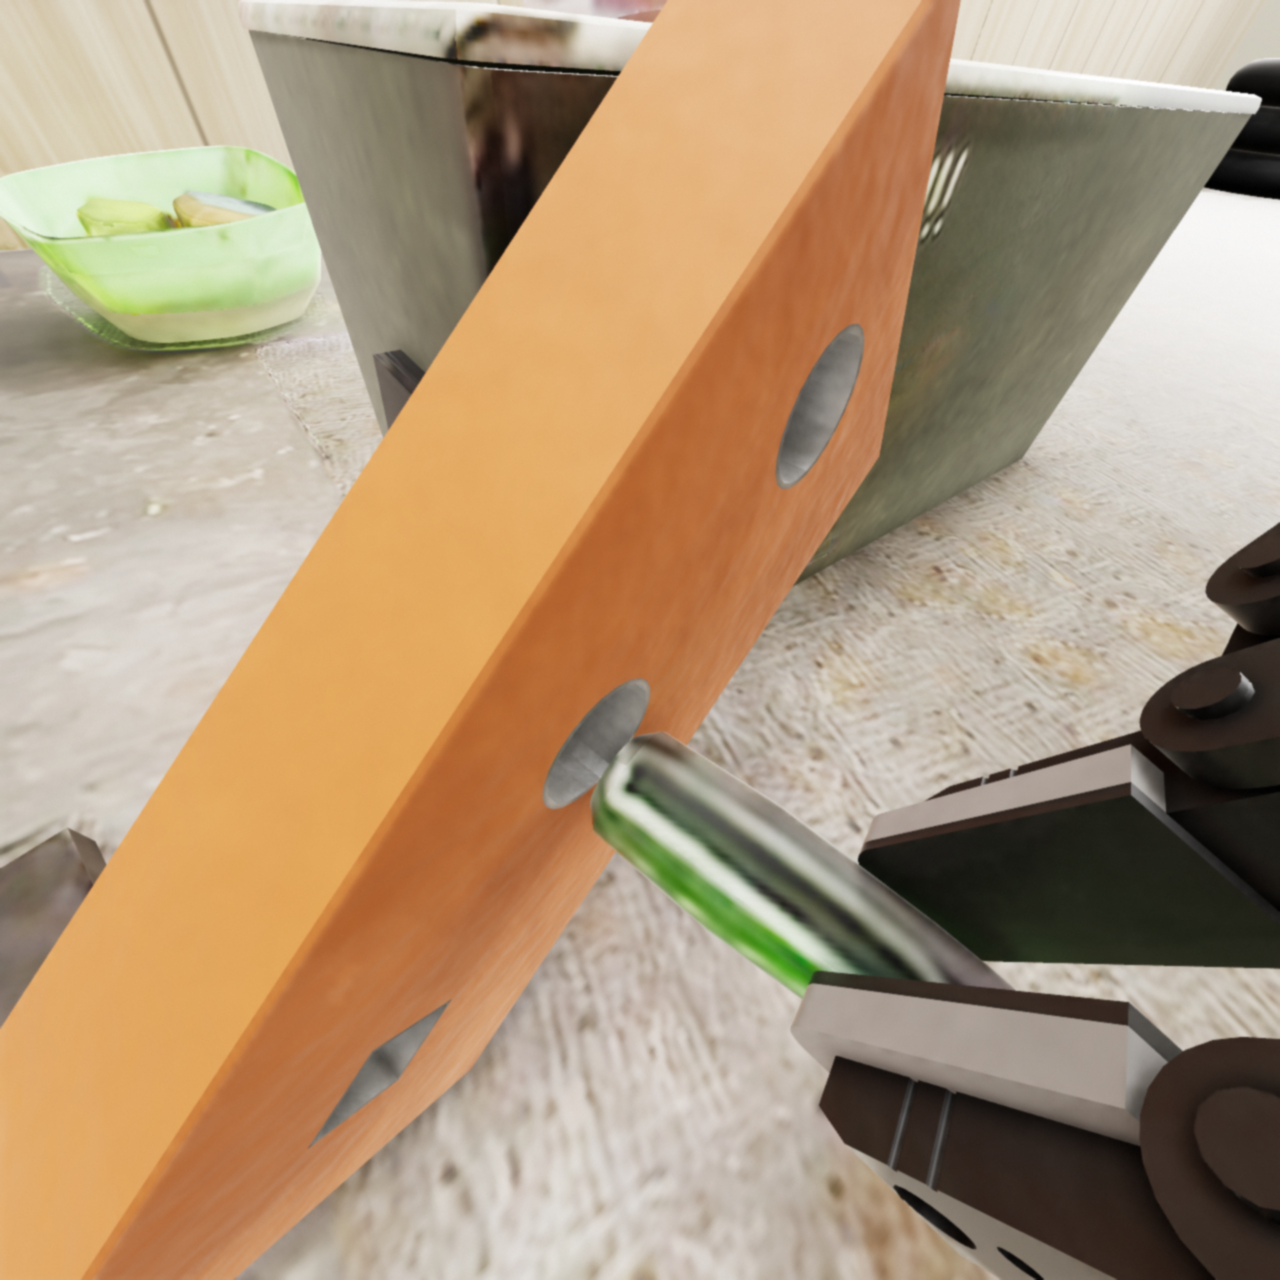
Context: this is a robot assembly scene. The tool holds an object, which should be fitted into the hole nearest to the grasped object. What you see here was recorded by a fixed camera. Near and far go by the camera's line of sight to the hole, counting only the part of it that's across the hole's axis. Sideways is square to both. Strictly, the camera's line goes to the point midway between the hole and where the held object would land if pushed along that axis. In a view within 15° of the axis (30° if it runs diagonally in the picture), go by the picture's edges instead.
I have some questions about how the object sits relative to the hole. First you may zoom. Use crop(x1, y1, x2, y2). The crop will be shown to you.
crop(310, 560, 910, 1160)
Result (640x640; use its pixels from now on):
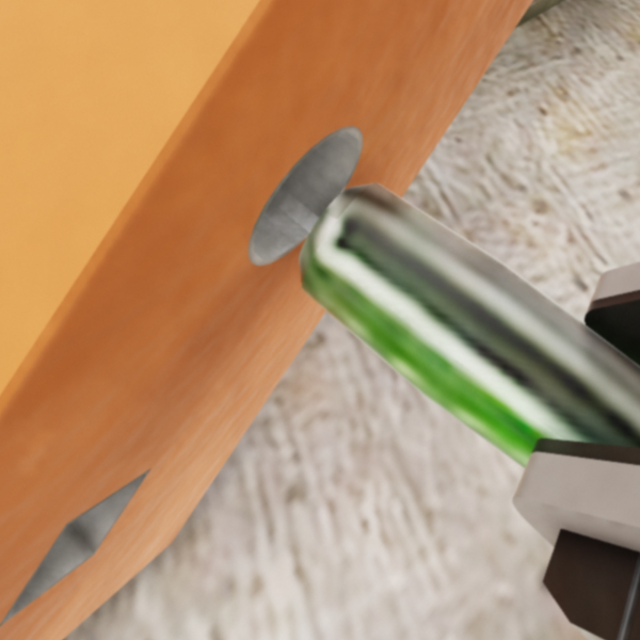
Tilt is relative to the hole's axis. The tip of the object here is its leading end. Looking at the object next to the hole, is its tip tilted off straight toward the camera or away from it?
Its tip is tilted off toward the camera.
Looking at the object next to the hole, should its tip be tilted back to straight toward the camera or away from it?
Its tip should be tilted back away from the camera.
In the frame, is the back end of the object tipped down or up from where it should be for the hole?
up
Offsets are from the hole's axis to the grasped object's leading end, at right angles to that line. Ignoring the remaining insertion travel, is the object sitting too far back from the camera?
Yes.
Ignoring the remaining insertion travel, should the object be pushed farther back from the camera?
No.
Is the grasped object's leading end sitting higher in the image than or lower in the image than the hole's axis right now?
Lower
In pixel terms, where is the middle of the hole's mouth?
[310, 196]
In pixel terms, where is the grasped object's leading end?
[327, 225]
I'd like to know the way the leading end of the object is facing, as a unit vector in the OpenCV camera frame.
[-0.80, -0.50, 0.32]
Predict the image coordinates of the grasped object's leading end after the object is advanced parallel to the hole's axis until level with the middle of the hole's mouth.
[308, 210]
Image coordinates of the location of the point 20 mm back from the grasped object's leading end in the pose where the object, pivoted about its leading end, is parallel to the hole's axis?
[432, 311]
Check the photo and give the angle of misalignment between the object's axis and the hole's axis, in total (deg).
5
